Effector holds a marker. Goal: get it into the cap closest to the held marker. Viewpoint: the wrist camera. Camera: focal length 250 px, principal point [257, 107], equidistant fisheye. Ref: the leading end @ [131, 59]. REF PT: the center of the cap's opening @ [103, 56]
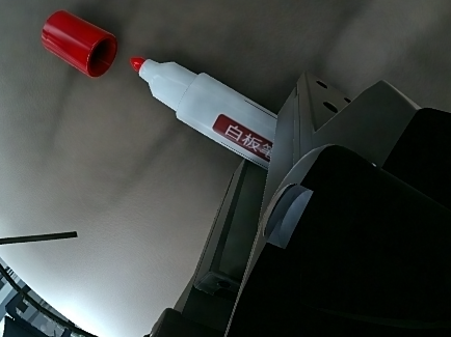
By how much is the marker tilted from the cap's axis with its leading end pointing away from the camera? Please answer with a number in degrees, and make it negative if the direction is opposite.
-1.0
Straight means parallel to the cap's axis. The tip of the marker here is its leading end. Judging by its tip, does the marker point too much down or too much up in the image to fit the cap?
up
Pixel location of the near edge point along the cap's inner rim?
[93, 51]
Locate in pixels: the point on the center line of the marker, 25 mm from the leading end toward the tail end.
[192, 96]
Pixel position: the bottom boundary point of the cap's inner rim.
[94, 74]
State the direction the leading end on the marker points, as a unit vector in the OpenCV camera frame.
[-0.86, -0.50, -0.05]
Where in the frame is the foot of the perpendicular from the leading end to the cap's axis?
[126, 69]
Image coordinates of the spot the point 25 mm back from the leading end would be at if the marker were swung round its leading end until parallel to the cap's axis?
[194, 91]
